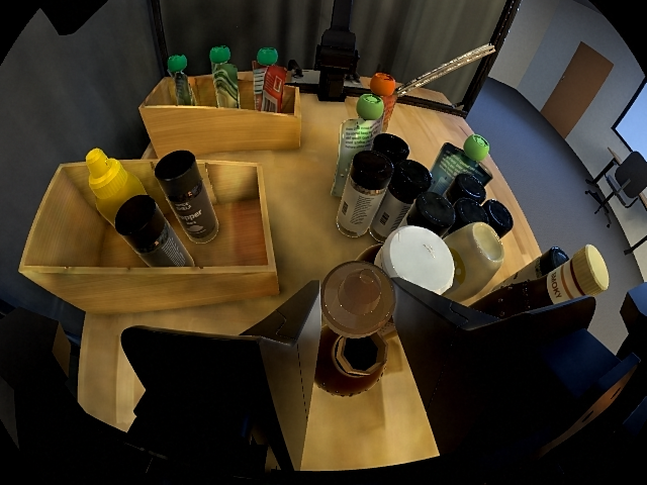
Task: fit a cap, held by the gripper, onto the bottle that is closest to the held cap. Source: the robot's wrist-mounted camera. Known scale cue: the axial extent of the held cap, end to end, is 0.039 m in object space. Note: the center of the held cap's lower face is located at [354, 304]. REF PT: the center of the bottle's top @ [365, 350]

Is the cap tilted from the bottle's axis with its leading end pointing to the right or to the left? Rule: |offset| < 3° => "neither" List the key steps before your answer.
Leading end at [354, 304]
30 mm back along its center line: [363, 284]
If it were straight, that would be at [374, 279]
The difference has a component of 11.5 px to the left
At about 2.85 px/mm, that's 11.5 / 2.85 = 4.0 mm
Its rear end leans asin(4.0 / 30) = 8° that way, so its leading end points to the right
Answer: Right

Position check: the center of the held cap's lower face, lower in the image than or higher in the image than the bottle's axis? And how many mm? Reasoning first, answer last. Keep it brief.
Leading end at [354, 304], bottle at [365, 350]
Gap along the axis ≈ 16.7 mm
Pushed straight on, it lands at [347, 314]
Its miss has a component of 36.2 px toward the top of the picture
Scale that way ≈ 1.95 px/mm
Offset = 36.2 / 1.95 = 18.6 mm
Answer: 18.6 mm higher

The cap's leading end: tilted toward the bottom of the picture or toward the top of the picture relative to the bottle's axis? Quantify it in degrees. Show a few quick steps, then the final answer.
Leading end at [354, 304]
30 mm back along its center line: [363, 284]
If it were straight, that would be at [374, 279]
The difference has a component of 5.2 px toward the bottom of the picture
At about 2.78 px/mm, that's 5.2 / 2.78 = 1.9 mm
Its rear end leans asin(1.9 / 30) = 4° that way, so its leading end points toward the top of the picture
Answer: 4° up
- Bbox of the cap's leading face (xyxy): [320, 272, 388, 338]
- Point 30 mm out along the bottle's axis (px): [386, 340]
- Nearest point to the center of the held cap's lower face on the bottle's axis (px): [375, 345]
